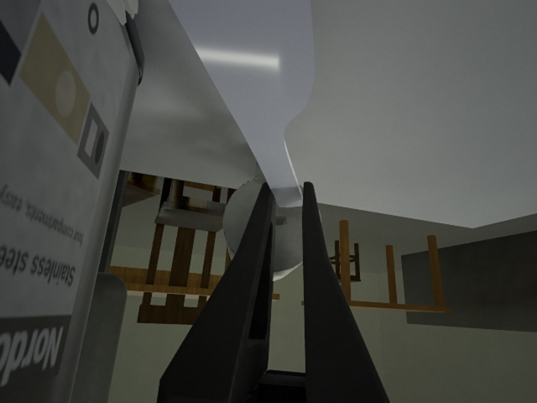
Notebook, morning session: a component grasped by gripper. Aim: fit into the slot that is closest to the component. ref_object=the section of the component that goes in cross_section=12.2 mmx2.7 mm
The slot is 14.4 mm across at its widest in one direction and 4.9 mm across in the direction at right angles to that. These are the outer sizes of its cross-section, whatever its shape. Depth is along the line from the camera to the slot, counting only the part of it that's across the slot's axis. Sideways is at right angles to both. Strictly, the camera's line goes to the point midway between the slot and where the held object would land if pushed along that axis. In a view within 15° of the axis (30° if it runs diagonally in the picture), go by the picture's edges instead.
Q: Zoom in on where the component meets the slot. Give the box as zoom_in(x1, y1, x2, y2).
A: zoom_in(240, 150, 340, 250)
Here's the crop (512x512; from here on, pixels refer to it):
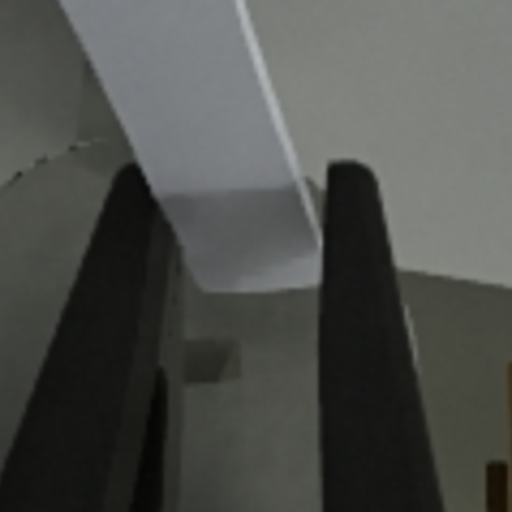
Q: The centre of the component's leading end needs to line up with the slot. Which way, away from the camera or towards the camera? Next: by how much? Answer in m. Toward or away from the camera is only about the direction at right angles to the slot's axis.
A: towards, 0.0089 m
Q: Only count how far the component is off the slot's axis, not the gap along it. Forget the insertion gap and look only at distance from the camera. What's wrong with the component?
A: Too far from the camera.
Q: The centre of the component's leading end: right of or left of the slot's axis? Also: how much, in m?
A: right, 0.0058 m
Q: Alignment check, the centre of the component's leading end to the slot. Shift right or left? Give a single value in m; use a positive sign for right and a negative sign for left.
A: -0.0058
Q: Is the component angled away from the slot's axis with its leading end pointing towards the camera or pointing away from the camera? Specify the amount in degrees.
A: away, 9°
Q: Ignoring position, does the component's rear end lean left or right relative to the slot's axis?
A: left
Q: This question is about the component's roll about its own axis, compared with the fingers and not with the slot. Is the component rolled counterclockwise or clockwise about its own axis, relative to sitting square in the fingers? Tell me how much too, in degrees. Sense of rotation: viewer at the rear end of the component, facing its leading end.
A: counterclockwise, 5°
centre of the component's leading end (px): (265, 282)
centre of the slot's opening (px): (168, 363)
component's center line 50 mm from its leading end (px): (219, 115)
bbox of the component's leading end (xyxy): [213, 267, 317, 296]
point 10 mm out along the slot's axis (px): (178, 334)
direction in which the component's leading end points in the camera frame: [0.13, 0.23, 0.96]
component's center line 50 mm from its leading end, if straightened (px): (374, 50)
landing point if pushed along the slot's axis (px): (254, 306)
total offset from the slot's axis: 0.0106 m
